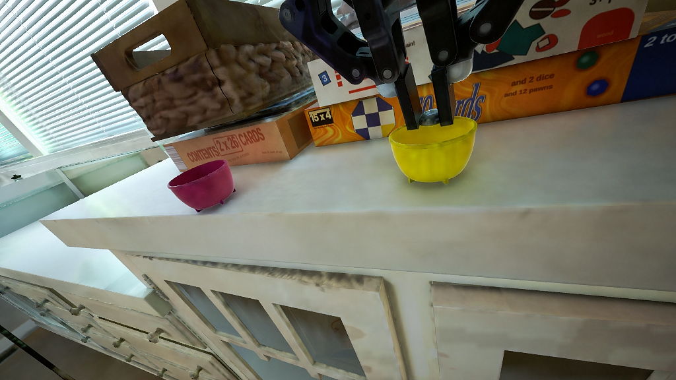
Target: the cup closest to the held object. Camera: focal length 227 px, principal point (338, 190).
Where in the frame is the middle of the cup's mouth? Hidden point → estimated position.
(429, 129)

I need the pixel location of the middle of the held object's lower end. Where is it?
(432, 122)

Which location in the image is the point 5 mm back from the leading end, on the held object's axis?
(431, 115)

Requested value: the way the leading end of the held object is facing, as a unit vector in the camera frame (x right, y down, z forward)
[0.36, 0.77, 0.52]

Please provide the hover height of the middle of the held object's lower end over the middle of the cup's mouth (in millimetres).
5 mm

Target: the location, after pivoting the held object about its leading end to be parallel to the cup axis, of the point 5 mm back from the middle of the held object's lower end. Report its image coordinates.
(432, 115)

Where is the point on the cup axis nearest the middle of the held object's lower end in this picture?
(429, 122)

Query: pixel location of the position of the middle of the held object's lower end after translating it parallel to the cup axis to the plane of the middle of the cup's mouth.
(433, 129)

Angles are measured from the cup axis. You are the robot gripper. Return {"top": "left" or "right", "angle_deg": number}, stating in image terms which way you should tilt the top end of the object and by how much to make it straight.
{"top": "right", "angle_deg": 5}

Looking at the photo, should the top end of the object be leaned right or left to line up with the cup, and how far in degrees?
Right, 5°

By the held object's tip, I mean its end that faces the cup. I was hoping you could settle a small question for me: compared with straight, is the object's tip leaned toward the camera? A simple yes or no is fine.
No

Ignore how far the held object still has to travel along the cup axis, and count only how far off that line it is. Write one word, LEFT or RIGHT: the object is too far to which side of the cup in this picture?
RIGHT
